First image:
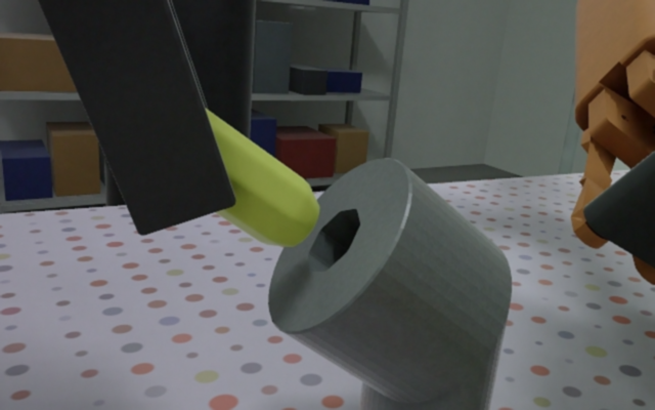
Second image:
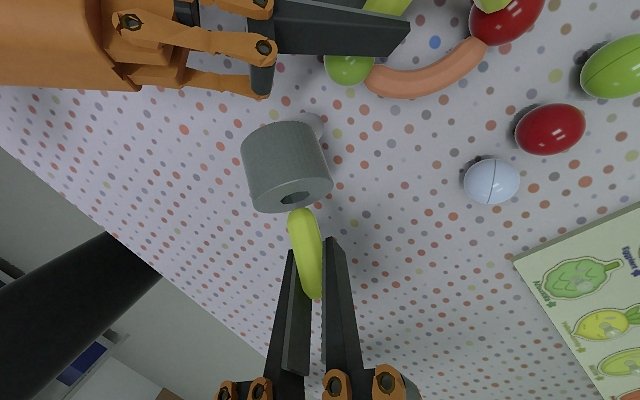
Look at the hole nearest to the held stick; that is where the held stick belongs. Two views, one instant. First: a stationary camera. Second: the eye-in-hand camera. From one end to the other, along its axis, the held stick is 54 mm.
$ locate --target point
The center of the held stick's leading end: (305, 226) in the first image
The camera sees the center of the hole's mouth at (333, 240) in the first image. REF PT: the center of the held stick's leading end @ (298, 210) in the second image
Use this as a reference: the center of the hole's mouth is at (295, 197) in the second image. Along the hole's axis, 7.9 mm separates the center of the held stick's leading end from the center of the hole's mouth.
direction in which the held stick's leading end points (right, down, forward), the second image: [-0.27, -0.93, 0.24]
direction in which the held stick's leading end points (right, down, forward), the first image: [0.76, 0.54, 0.34]
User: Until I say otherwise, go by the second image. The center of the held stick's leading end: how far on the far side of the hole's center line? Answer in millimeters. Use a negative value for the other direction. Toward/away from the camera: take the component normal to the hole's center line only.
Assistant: +1.8
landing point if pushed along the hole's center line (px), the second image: (295, 198)
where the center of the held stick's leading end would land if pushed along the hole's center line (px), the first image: (328, 243)
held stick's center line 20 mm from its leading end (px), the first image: (241, 183)
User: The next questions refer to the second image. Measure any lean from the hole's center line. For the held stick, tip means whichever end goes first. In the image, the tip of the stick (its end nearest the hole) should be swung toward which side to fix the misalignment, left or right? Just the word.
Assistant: left
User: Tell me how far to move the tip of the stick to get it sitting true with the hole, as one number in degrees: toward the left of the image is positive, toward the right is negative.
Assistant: 2°
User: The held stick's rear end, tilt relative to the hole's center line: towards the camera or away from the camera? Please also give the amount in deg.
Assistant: away, 3°
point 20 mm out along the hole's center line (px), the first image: (274, 196)
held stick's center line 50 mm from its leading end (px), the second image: (319, 290)
